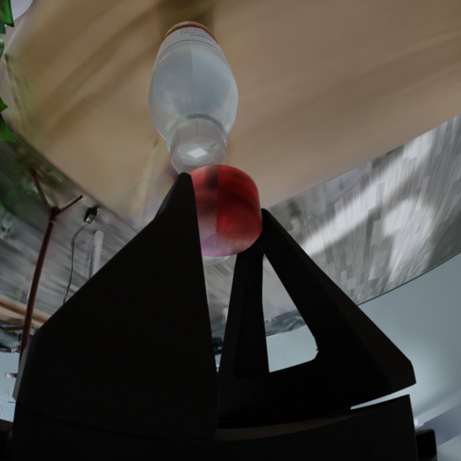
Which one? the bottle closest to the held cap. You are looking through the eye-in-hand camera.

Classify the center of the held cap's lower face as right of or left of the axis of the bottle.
Right
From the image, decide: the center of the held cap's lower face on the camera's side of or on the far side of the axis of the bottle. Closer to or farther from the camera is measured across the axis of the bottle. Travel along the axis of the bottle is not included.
Camera's side
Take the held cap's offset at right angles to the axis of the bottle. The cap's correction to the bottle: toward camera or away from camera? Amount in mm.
Away from camera, 1.6 mm.
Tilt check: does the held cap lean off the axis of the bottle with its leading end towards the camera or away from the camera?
Away
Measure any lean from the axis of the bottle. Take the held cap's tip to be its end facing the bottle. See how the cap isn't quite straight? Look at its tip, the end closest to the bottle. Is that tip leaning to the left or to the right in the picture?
Right
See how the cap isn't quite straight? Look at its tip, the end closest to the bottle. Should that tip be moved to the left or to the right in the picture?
Left
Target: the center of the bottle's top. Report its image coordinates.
(198, 159)
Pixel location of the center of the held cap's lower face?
(217, 198)
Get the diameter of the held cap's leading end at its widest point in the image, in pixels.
82
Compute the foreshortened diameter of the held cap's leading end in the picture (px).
61
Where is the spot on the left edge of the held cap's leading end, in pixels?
(176, 200)
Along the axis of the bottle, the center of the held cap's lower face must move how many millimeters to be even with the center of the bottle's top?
27.1 mm
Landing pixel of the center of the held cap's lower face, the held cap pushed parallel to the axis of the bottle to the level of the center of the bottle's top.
(210, 155)
